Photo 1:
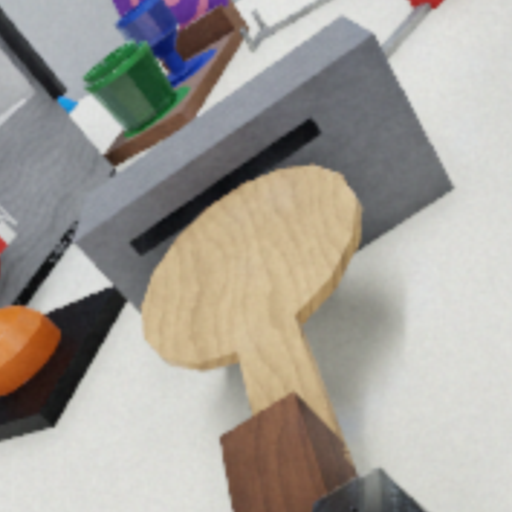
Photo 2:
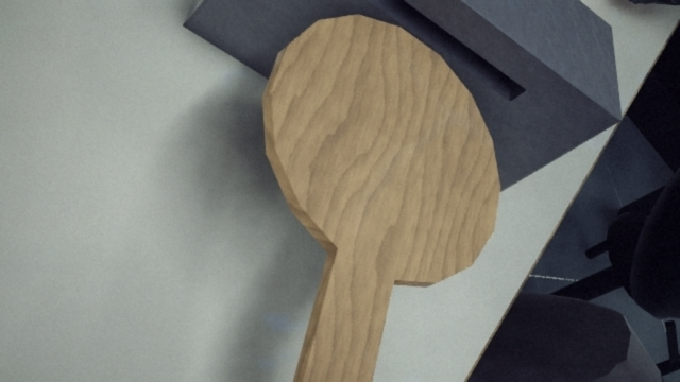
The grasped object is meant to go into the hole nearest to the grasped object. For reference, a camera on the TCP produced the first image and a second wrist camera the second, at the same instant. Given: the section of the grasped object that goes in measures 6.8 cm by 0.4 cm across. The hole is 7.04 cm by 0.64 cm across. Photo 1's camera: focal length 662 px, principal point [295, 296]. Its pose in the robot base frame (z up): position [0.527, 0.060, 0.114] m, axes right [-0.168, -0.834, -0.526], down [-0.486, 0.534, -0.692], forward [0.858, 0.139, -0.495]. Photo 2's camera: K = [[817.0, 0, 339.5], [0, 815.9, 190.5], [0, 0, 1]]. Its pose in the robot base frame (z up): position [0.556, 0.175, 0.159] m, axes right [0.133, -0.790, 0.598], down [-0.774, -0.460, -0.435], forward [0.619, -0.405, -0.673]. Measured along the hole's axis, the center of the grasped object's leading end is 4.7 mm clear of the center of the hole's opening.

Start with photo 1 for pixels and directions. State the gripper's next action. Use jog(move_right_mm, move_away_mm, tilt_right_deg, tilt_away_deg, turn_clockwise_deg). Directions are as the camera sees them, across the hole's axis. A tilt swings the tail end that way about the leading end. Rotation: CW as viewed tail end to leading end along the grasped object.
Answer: jog(-0.4, -2.4, -2, -7, 1)
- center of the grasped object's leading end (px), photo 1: [227, 201]
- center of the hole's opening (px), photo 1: [223, 188]
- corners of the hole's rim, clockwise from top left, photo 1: [128, 242], [311, 116], [322, 133], [141, 256]
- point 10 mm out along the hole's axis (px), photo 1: [226, 200]
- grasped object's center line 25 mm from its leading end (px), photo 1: [240, 243]
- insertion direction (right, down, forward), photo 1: [-0.17, -0.49, 0.86]
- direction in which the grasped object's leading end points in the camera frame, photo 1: [-0.22, -0.58, 0.78]
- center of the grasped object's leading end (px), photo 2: [415, 44]
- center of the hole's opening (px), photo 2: [424, 28]
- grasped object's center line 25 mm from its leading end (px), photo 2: [397, 117]
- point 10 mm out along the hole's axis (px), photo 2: [422, 53]
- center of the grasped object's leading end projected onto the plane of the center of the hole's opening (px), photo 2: [417, 32]
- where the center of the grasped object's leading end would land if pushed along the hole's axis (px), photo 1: [226, 195]

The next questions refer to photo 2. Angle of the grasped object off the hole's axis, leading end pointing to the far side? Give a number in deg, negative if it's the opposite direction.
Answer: -6

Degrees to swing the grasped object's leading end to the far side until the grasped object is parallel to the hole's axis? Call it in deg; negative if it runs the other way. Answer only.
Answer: 6
